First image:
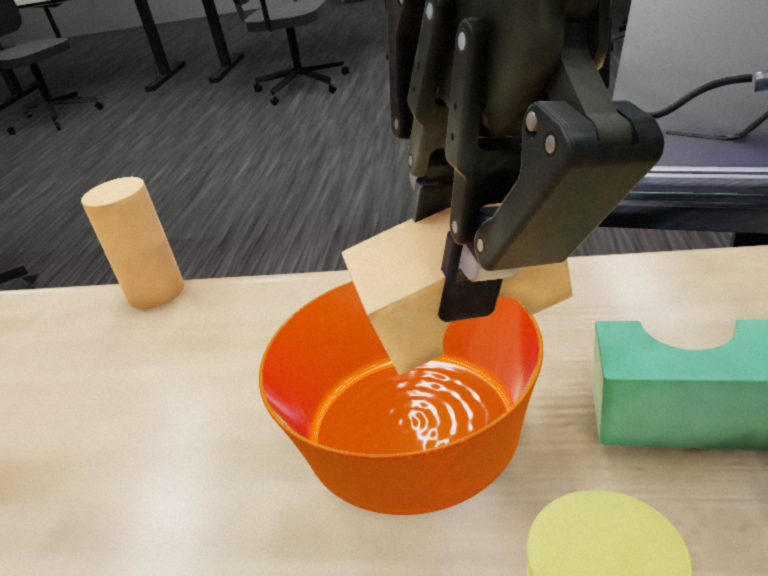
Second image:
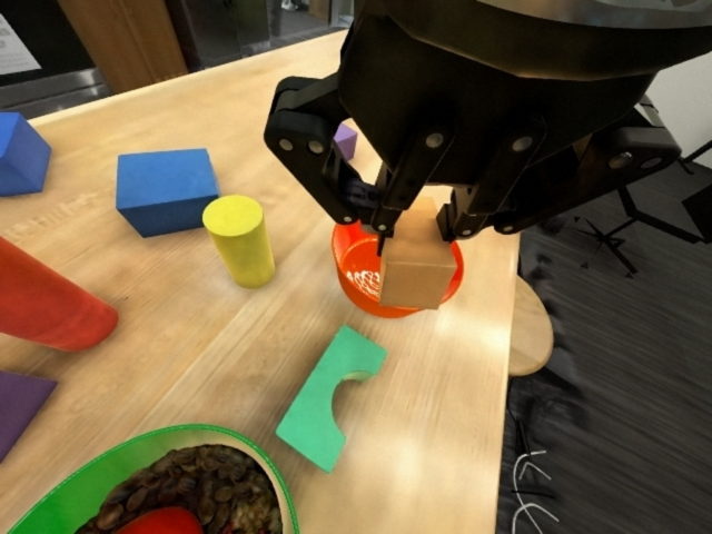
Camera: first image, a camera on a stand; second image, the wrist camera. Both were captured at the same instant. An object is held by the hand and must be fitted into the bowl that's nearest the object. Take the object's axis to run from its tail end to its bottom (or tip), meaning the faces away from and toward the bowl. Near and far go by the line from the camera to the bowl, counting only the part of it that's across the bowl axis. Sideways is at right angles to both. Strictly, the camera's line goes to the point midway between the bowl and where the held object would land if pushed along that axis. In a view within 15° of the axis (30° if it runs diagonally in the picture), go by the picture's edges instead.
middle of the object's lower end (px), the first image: (468, 305)
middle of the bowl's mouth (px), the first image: (397, 347)
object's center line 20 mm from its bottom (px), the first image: (457, 272)
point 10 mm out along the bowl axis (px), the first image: (394, 328)
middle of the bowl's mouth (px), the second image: (399, 246)
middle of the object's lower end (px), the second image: (403, 267)
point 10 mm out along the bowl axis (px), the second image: (403, 239)
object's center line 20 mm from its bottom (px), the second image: (408, 246)
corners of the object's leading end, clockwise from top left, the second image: (377, 235), (421, 238), (437, 310), (378, 306)
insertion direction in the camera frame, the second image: [-0.18, 0.54, 0.82]
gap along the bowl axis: 13.5 mm
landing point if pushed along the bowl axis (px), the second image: (397, 276)
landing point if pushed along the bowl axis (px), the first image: (470, 330)
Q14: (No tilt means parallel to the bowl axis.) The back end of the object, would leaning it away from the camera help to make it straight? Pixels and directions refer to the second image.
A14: No
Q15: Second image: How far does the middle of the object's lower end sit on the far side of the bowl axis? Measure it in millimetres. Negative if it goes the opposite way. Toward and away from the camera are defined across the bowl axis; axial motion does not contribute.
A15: -29.9
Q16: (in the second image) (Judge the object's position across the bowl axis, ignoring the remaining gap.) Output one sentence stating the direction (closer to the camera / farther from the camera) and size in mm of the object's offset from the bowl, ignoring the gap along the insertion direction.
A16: The object is 29.9 mm closer to the camera.
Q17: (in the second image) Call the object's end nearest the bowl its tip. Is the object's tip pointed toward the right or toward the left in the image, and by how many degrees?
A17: Toward the right, 13°
